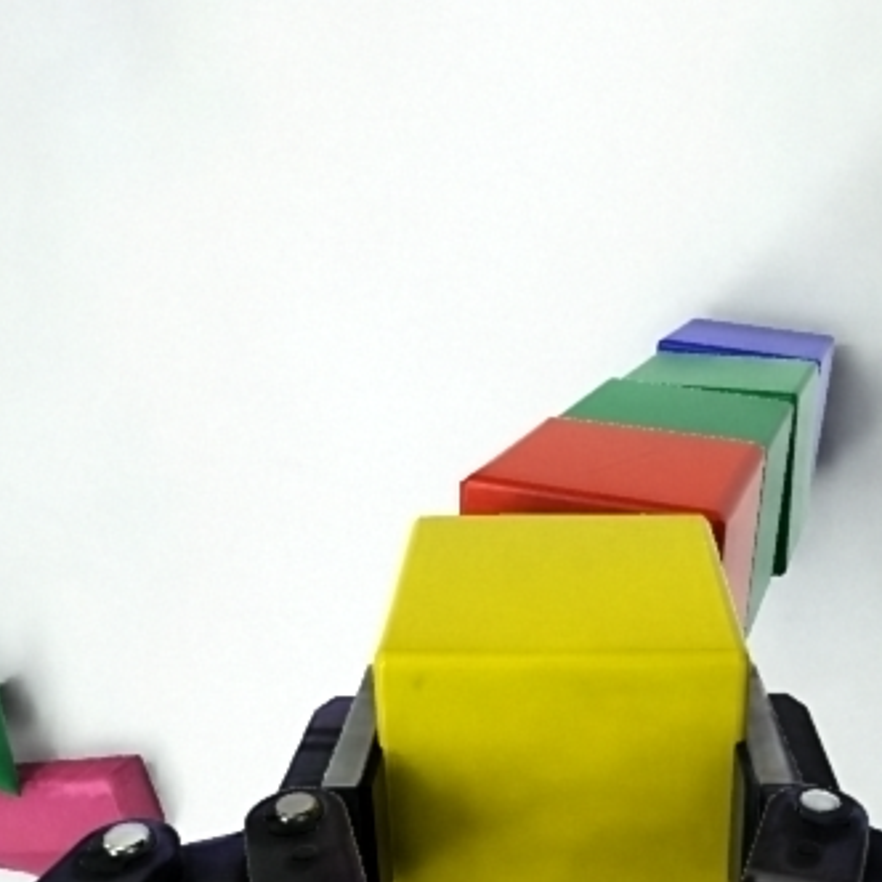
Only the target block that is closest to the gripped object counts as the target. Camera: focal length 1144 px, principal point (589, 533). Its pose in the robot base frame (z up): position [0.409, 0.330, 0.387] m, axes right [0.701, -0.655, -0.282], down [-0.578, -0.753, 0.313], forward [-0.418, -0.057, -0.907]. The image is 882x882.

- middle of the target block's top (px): (579, 623)
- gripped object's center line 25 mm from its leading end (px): (559, 717)
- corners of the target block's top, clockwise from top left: (456, 478), (726, 518), (700, 766), (452, 715)
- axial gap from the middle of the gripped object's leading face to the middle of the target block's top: 9.1 mm
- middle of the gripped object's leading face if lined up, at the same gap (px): (564, 643)
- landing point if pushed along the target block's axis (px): (576, 624)

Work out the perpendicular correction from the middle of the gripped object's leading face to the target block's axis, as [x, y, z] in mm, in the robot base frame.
[0.5, -0.3, 0.0]

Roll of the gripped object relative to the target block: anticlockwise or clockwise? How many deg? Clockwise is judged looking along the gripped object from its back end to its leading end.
3° anticlockwise

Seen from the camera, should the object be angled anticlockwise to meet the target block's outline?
No

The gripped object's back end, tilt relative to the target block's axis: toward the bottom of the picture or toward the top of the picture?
down

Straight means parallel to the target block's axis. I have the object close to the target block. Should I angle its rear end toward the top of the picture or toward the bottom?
Top

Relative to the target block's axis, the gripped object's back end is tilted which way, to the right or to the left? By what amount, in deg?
17° right

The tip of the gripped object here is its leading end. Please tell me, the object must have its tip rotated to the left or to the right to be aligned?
To the right.

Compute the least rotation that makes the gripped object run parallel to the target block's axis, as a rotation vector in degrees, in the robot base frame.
[-14, -11, 0]
